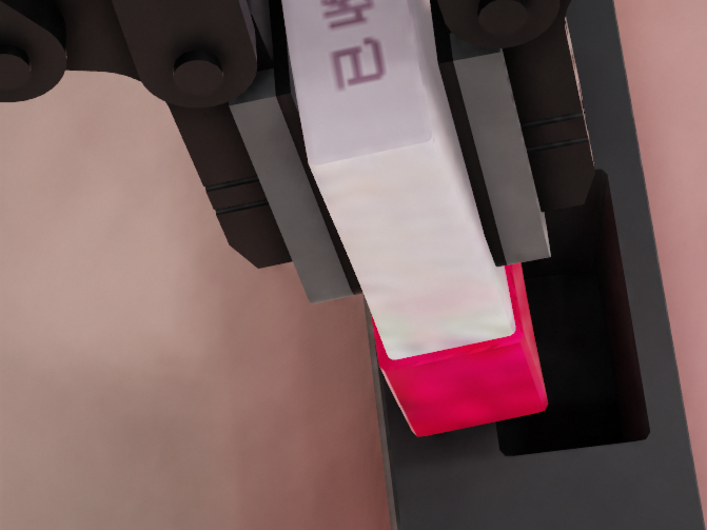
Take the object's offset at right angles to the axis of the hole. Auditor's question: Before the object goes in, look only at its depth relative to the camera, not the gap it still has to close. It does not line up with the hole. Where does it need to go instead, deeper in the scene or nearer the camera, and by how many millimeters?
Deeper in the scene, 2.5 mm

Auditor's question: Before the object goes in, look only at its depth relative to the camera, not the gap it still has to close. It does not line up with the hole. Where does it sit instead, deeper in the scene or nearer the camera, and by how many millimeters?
Nearer the camera, 2.5 mm

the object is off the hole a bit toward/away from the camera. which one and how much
toward, 2.5 mm

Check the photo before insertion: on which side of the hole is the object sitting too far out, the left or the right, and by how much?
The left, 12.4 mm

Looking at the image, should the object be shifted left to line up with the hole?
No

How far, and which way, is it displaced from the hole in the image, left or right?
12.4 mm left

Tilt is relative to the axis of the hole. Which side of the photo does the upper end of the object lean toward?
The left.

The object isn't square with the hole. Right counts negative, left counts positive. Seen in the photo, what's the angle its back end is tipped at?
9.9°
